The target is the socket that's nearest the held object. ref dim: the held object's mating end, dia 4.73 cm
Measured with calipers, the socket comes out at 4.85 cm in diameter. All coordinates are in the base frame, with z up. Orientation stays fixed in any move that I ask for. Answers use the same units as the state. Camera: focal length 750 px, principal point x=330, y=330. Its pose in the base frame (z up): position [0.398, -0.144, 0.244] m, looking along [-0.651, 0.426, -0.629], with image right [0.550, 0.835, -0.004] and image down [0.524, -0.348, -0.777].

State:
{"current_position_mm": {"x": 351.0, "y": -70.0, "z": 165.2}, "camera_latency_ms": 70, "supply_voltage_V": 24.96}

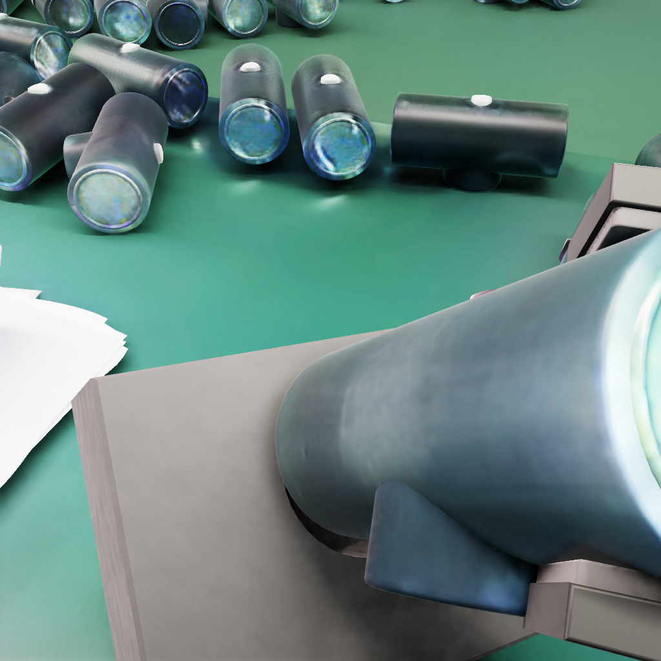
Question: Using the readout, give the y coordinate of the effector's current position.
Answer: -70.0 mm

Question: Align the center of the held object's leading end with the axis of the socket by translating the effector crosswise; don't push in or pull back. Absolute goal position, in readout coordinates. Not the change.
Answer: {"x": 356.0, "y": -66.5, "z": 160.1}
